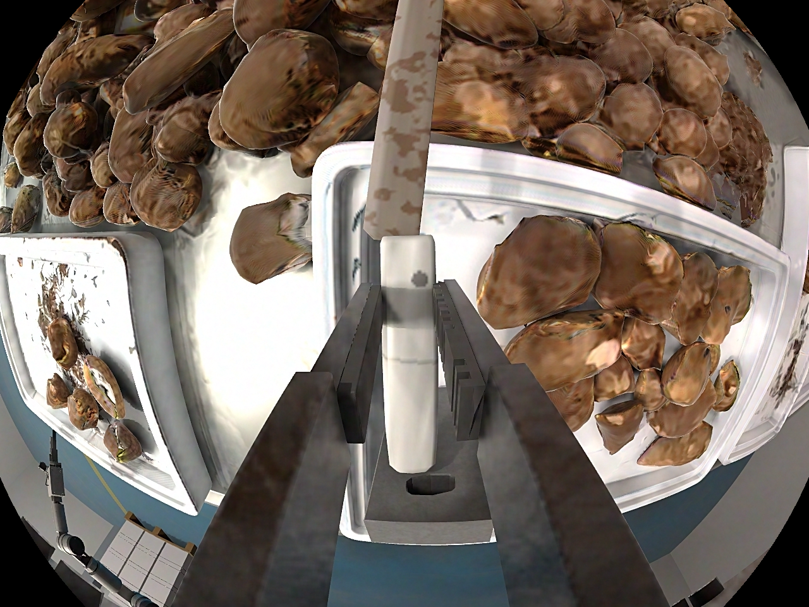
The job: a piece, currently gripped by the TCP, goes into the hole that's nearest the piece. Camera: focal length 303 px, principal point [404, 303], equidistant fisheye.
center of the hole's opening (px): [431, 484]
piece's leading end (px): [412, 469]
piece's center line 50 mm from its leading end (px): [411, 374]
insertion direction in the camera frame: [0.09, 0.95, 0.31]
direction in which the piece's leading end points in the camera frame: [0.02, 0.95, 0.30]
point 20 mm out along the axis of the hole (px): [429, 455]
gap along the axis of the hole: 10.6 mm
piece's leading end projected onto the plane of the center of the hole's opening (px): [414, 483]
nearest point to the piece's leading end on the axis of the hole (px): [430, 470]
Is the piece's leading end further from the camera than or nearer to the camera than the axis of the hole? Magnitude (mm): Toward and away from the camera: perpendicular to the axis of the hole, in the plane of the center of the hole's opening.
further, 1.1 mm
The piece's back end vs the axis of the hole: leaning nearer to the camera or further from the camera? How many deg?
further, 1°
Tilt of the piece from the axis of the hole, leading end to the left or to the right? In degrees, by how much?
left, 4°
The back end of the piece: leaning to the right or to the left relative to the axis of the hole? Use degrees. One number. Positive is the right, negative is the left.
4
